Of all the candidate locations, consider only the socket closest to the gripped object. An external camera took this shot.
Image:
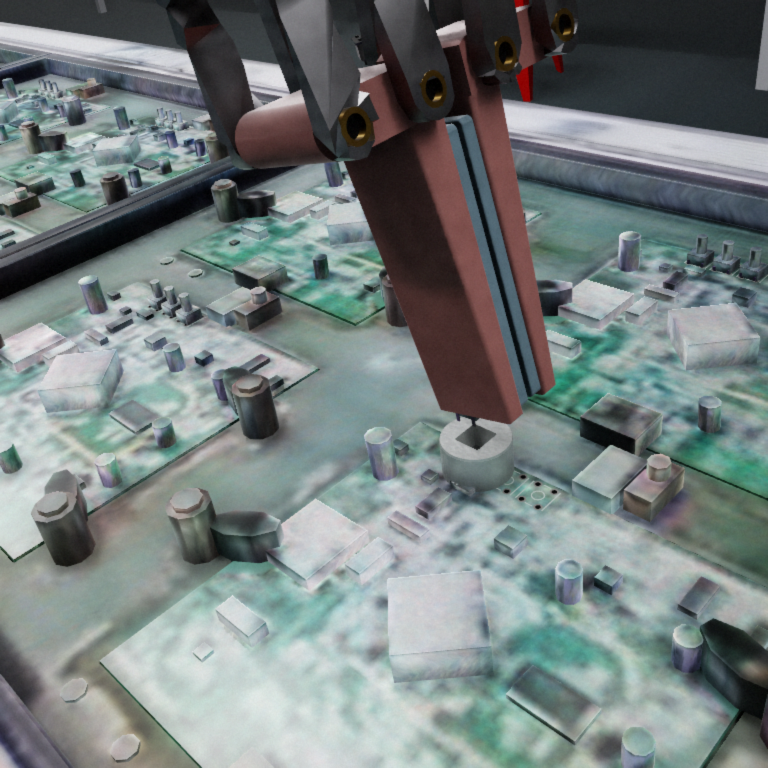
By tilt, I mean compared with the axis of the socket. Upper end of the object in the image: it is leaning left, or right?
left
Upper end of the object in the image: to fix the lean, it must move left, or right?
right
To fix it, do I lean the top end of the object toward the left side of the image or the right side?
Right side
